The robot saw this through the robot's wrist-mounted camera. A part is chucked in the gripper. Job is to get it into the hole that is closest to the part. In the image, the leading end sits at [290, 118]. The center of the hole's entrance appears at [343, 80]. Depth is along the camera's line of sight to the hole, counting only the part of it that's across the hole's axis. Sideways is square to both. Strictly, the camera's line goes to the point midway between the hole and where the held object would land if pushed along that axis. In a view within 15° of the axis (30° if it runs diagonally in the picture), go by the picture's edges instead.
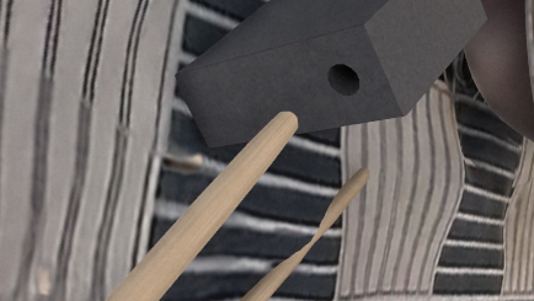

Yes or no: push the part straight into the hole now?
No. Tilt the part's back end 3° toward the top of the picture, pivoting on its leading end. Move the part 1.7 mm toward the bottom of the picture and 3.3 mm away from the viewer. Then guide it straight in.
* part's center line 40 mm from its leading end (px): [148, 282]
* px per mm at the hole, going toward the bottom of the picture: 5.5
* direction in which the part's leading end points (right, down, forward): [0.52, -0.56, 0.64]

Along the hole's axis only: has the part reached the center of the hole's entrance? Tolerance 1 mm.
no
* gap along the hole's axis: 19.9 mm
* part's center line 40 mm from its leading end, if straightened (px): [134, 269]
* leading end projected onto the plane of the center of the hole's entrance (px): [346, 63]
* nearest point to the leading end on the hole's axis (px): [287, 135]
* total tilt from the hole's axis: 3°
